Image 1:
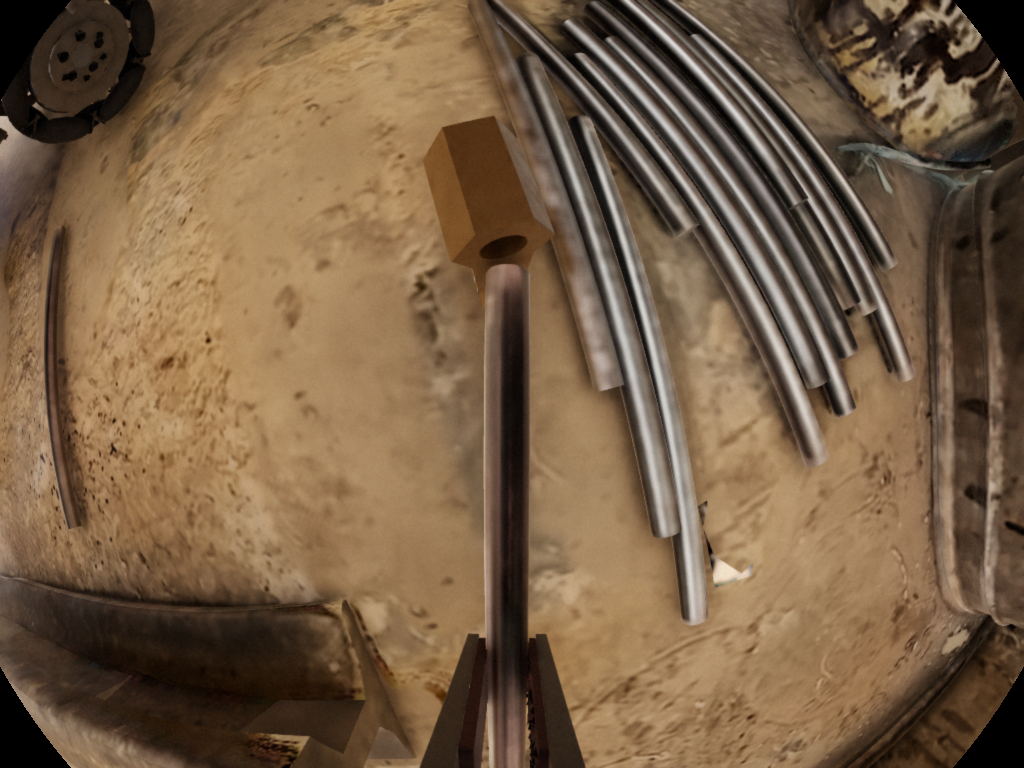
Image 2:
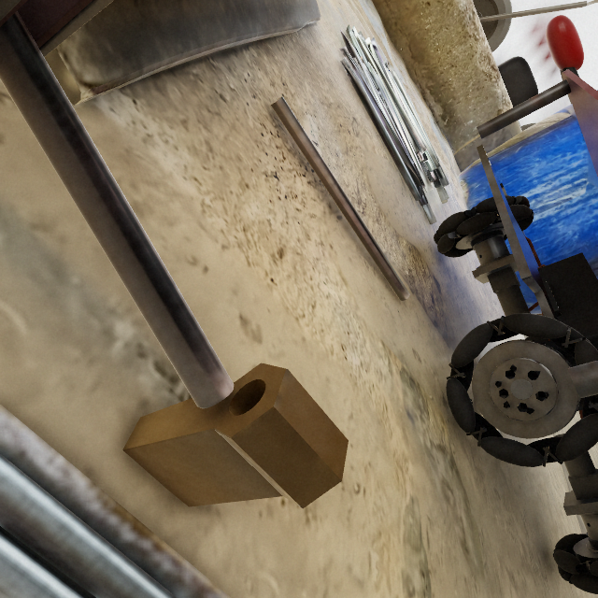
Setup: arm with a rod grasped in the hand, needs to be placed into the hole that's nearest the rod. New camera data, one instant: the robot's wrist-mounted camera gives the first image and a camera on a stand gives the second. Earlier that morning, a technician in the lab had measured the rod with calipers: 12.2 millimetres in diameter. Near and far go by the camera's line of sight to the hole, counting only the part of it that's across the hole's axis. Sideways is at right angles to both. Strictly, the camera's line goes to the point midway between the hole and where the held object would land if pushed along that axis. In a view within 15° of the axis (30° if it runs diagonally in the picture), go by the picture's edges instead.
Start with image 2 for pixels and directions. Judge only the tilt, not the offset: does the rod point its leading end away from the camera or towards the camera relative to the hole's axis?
towards
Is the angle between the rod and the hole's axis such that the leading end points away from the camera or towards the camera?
towards
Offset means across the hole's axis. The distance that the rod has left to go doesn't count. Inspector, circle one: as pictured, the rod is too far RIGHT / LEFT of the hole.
Left
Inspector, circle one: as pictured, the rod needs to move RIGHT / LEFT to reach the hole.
Right
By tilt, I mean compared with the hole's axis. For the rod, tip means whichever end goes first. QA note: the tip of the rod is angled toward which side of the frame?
Left
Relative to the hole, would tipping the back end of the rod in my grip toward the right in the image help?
No
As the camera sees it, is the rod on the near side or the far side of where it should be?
the far side
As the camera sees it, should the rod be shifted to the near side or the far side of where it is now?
the near side
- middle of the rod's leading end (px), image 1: (507, 270)
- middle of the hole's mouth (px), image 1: (503, 247)
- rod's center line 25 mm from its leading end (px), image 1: (507, 357)
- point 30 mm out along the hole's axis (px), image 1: (537, 355)
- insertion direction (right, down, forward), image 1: [-0.29, -0.96, 0.07]
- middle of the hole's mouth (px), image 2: (247, 397)
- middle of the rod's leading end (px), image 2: (217, 397)
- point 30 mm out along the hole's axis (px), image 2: (179, 325)
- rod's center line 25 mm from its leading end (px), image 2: (174, 325)
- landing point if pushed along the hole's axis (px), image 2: (224, 404)
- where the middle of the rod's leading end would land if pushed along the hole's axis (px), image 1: (504, 260)
